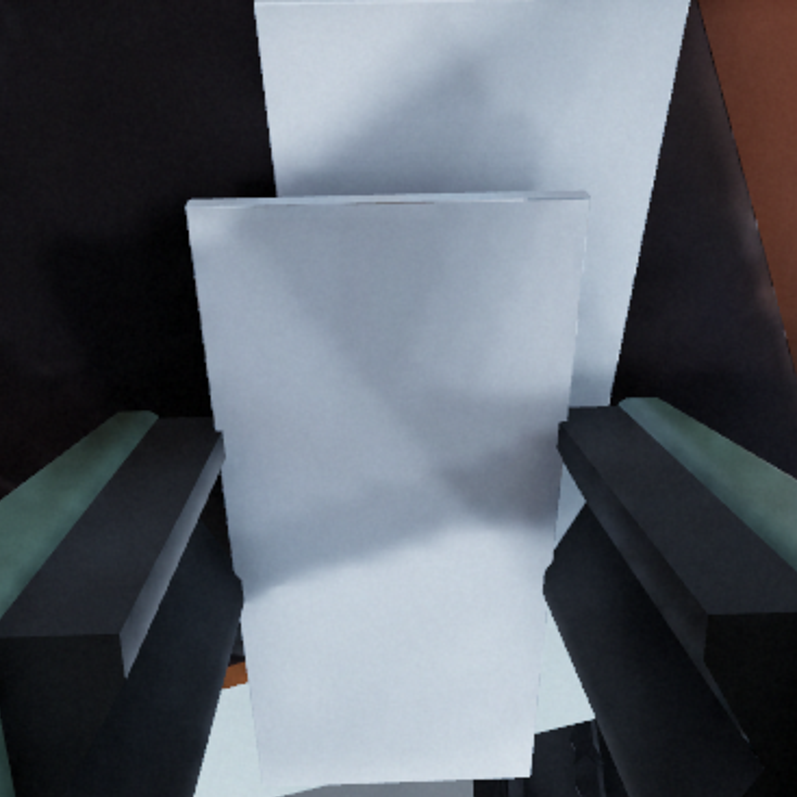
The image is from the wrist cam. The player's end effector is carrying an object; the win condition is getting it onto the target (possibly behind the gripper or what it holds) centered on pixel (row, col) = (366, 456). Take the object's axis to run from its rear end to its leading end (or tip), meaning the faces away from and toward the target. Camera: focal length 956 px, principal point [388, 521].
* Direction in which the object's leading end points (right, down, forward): [-0.04, -0.57, 0.82]
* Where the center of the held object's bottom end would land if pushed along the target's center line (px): [394, 451]
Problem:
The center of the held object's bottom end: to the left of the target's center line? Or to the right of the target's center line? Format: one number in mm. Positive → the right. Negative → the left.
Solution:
-7
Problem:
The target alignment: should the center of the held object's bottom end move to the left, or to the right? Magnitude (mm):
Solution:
Right, 7 mm
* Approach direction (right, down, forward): [0.02, -0.75, 0.66]
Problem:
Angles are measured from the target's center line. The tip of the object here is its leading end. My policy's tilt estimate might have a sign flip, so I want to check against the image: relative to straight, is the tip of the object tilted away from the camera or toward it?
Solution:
The tip is tilted away from the camera.
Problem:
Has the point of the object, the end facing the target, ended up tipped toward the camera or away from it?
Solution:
Away from it
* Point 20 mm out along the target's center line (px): [461, 500]
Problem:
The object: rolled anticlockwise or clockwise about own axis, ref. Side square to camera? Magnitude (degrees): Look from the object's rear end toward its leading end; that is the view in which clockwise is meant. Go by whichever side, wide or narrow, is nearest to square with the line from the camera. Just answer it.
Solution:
Clockwise, 3 degrees
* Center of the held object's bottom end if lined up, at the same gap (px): [459, 455]
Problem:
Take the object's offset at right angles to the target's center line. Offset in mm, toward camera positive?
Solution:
-13 mm
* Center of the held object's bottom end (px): [392, 539]
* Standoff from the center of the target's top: 14 mm
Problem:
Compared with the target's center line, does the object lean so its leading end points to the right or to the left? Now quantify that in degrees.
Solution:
Left, 4 degrees
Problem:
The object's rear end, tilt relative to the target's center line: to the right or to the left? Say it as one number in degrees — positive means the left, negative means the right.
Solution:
-4
